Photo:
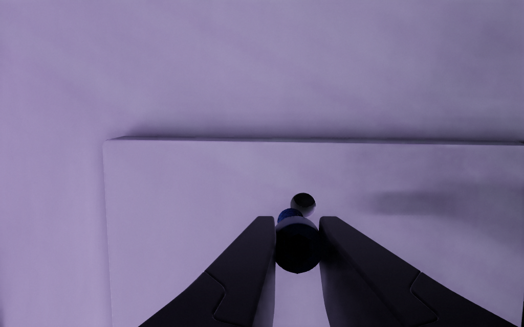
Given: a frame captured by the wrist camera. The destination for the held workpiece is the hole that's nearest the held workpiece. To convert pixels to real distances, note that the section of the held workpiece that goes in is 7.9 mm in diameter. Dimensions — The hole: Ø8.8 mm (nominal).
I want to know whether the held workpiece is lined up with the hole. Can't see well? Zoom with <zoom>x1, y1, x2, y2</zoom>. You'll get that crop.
<zoom>230, 160, 340, 270</zoom>
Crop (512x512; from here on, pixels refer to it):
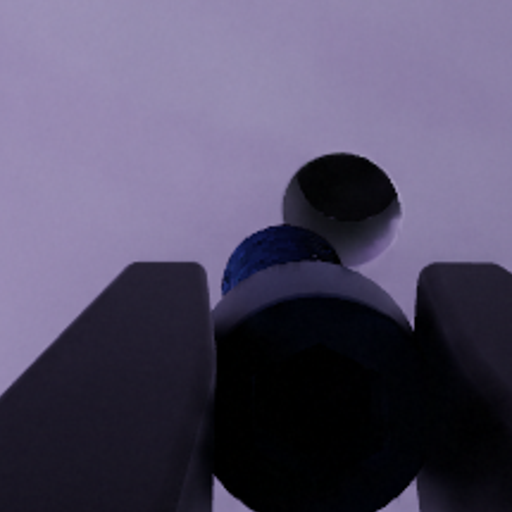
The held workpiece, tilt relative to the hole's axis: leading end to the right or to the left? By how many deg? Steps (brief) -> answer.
Leading end at [283, 283]
20 mm back along its center line: [305, 370]
If it were straight, that would be at [256, 386]
The difference has a component of 49.1 px to the right
At about 18.35 px/mm, that's 49.1 / 18.35 = 2.7 mm
Its tail end leans asin(2.7 / 20) = 8° that way, so its leading end points to the left
Answer: left, 8°
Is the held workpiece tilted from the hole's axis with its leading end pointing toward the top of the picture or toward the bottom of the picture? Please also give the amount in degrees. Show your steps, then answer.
Leading end at [283, 283]
20 mm back along its center line: [305, 370]
If it were straight, that would be at [256, 386]
The difference has a component of 17.2 px toward the top of the picture
At about 17.62 px/mm, that's 17.2 / 17.62 = 1.0 mm
Its tail end leans asin(1.0 / 20) = 3° that way, so its leading end points toward the bottom of the picture
Answer: down, 3°
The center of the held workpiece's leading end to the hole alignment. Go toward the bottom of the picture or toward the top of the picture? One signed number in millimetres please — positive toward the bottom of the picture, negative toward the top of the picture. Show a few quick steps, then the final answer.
Leading end at [283, 283], hole at [341, 210]
Gap along the axis ≈ 25.7 mm
Pushed straight in, it lands at [308, 188]
Its miss has a component of 20.8 px toward the top of the picture
Scale that way ≈ 12.8 px/mm
Offset = 20.8 / 12.8 = 1.6 mm
Answer: +1.6
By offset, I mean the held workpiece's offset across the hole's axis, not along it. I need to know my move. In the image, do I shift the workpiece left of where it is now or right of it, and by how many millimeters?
Right of it, 2.6 mm
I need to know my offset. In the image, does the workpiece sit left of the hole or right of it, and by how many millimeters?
Left of it, 2.6 mm
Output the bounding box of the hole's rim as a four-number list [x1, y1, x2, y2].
[284, 154, 400, 266]
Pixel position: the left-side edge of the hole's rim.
[283, 208]
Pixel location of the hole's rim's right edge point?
[400, 212]
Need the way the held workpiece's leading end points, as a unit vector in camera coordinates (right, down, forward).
[0.00, -0.11, 0.99]
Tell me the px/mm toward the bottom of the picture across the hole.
12.8
